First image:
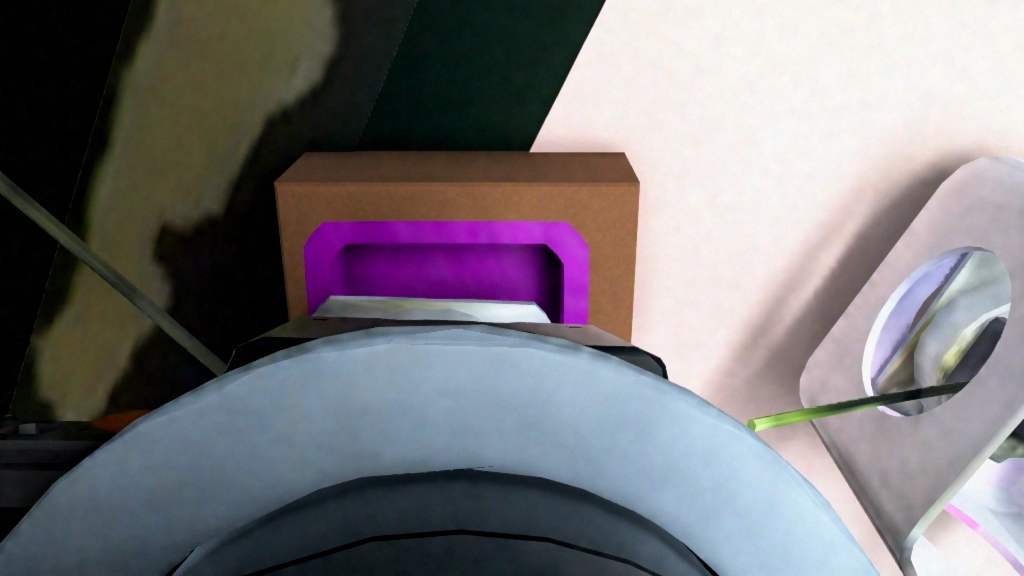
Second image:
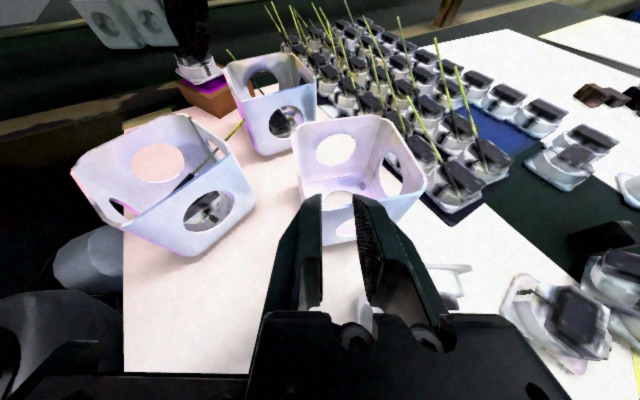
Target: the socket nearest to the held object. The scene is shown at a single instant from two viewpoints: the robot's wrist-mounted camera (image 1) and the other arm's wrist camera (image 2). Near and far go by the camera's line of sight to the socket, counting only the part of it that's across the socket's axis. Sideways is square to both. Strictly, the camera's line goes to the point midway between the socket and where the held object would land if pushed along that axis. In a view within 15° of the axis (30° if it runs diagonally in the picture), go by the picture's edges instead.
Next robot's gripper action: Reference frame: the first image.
Tilt the held object's back end 4° to the left, pivoting on its leading end. Roll it 4° anticlockwise, as seen from its back end. Shift the held object 1.9 mm to the right and 8.5 mm toward the viewer. Then guide it straight in.
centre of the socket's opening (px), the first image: (449, 344)
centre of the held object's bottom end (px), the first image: (430, 395)
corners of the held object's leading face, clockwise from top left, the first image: (310, 291), (553, 299), (537, 488), (315, 485)
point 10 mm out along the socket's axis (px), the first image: (445, 363)
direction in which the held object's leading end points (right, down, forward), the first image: [-0.07, -0.36, 0.93]
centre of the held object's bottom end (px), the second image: (201, 73)
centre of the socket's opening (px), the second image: (210, 78)
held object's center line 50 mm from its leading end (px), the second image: (180, 26)
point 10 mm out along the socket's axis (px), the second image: (207, 71)
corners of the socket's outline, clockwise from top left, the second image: (185, 80), (212, 67), (235, 77), (208, 91)
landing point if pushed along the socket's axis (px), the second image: (204, 80)
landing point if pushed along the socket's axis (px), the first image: (434, 375)
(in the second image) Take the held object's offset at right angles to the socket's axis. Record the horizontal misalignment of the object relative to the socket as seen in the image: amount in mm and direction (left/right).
8.7 mm left
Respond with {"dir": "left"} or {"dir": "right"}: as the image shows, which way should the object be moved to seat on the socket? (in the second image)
{"dir": "right"}
